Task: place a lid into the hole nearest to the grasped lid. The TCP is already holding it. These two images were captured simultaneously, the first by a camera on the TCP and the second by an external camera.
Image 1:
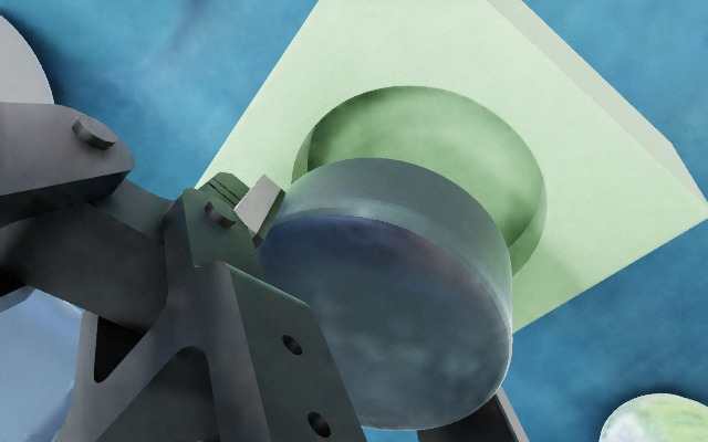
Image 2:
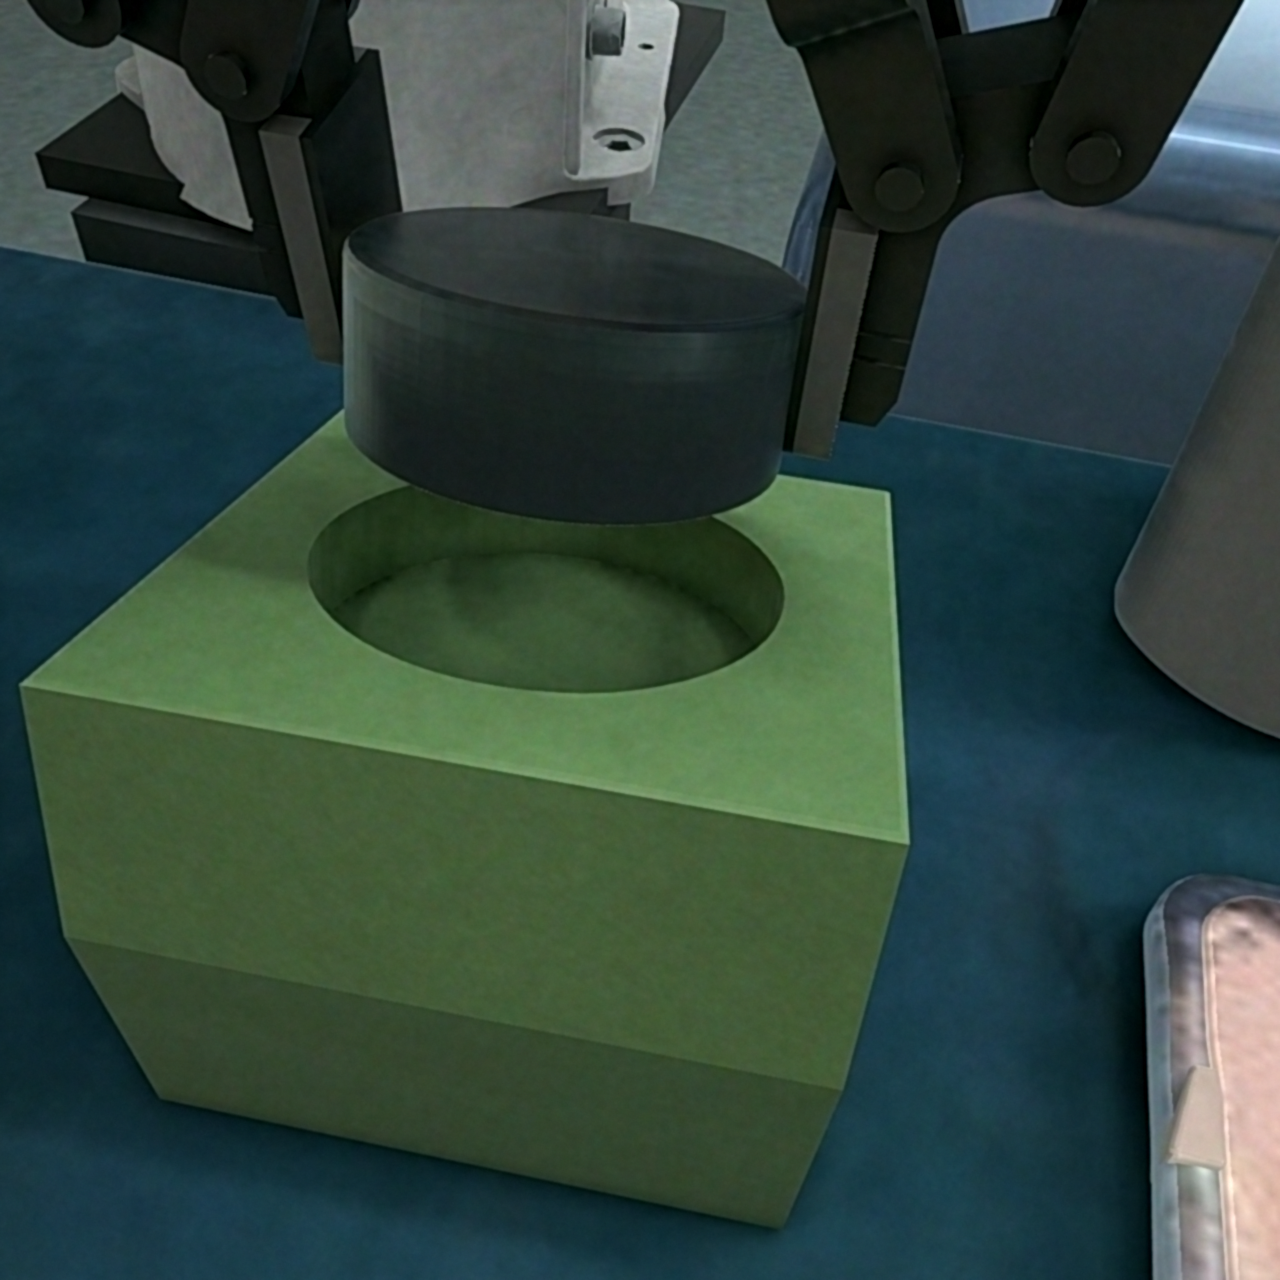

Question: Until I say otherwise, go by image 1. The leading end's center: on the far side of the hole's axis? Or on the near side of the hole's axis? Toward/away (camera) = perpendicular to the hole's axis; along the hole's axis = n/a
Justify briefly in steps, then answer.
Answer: Image 1: leading end at [382, 268], hole at [411, 210]
Image 2: leading end at [565, 433], hole at [550, 565]
Let g be the gap along the axis, d the offset away from image 1's camera, and s the offset to the right in image 1
s ≈ -3.1 mm
In image 1 it looks 15.7 mm out along the axis: 0.55 g + 0.83 d + 0.02 s = 15.7
In image 2 it looks 18.6 mm out along the axis: 0.89 g + 0.43 d - 0.12 s = 18.6
Solving: g = 16.6 mm, d = 8.0 mm
Final answer: far side
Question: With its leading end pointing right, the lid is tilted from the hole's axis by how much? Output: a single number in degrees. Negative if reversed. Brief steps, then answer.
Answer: Leading end at [382, 268]
20 mm back along its center line: [363, 325]
If it were straight, that would be at [365, 326]
The difference has a component of 2.3 px left
At about 4.66 px/mm, that's 2.3 / 4.66 = 0.5 mm
Its rear end leans asin(0.5 / 20) = 1° that way, so its leading end points right
Final answer: 1
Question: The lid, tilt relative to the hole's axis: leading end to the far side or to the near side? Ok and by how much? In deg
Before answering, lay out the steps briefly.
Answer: Leading end at [382, 268]
20 mm back along its center line: [363, 325]
If it were straight, that would be at [365, 326]
The difference has a component of 0.6 px to the near side
At about 3.2 px/mm, that's 0.6 / 3.2 = 0.2 mm
Its rear end leans asin(0.2 / 20) = 1° that way, so its leading end points to the far side
Final answer: far side, 1 deg
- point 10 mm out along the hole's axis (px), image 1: [406, 232]
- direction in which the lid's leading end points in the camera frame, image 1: [0.26, -0.54, 0.80]
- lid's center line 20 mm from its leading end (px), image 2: [579, 291]
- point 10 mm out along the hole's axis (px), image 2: [554, 500]
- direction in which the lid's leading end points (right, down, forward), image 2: [-0.13, 0.86, 0.49]
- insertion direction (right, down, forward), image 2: [-0.10, 0.86, 0.49]
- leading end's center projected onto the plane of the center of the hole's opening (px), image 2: [557, 540]
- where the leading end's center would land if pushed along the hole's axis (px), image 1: [394, 230]
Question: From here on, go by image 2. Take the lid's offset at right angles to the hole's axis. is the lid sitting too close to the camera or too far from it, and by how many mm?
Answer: too far from the camera, 8.4 mm
